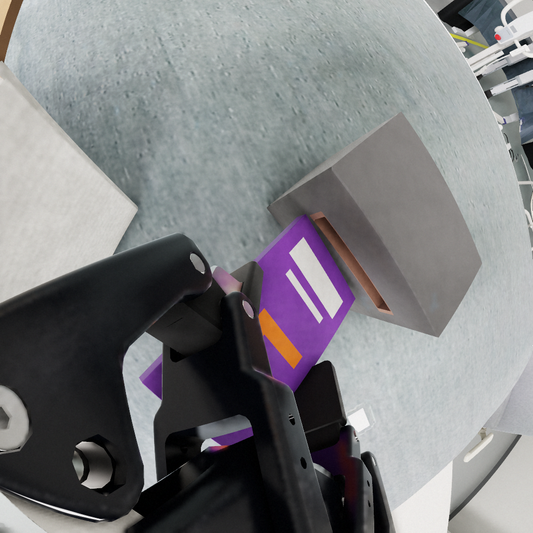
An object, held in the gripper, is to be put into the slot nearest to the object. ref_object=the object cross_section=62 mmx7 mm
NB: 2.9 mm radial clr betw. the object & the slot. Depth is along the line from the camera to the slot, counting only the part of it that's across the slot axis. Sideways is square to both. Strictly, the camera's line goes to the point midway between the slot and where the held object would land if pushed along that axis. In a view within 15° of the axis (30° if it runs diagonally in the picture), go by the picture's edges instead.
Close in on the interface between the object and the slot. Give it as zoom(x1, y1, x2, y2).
zoom(200, 150, 460, 410)
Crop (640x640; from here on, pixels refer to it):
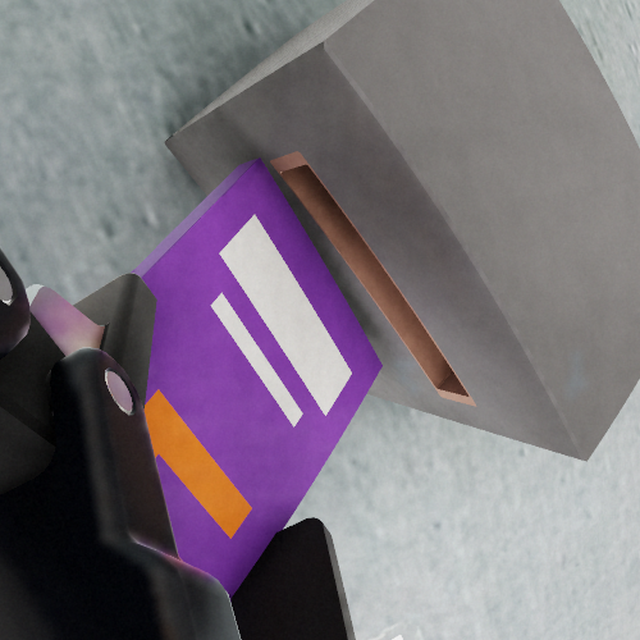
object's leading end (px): [317, 270]
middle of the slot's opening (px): [381, 288]
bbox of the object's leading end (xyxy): [238, 156, 383, 366]
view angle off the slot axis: 66.1°
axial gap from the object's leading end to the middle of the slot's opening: 4 mm
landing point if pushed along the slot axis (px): [328, 259]
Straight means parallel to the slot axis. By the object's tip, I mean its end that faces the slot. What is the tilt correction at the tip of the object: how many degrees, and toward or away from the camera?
20.3° toward the camera
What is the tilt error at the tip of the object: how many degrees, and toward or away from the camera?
20.3° away from the camera
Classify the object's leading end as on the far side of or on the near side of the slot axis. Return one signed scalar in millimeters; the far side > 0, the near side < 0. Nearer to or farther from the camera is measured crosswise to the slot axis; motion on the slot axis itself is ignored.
9
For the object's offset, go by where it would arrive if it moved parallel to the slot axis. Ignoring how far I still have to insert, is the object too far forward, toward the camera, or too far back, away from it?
It's too far back.
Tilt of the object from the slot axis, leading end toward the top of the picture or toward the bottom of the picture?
up
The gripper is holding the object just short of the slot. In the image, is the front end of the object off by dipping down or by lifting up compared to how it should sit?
up
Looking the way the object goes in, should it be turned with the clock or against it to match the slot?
Against it
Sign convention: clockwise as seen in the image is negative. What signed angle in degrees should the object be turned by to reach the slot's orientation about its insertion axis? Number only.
7.4
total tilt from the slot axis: 21.6°
